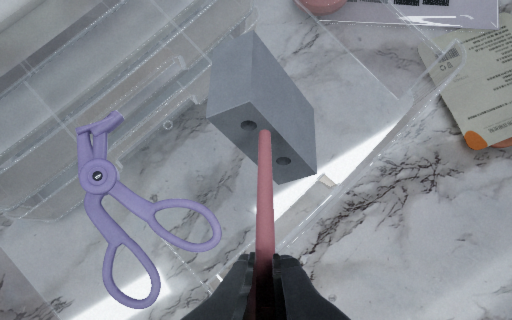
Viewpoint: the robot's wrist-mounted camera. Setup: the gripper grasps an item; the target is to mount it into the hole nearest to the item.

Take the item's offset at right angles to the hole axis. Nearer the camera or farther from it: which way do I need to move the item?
Farther from it.
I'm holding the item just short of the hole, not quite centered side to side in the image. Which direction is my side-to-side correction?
Leftward.
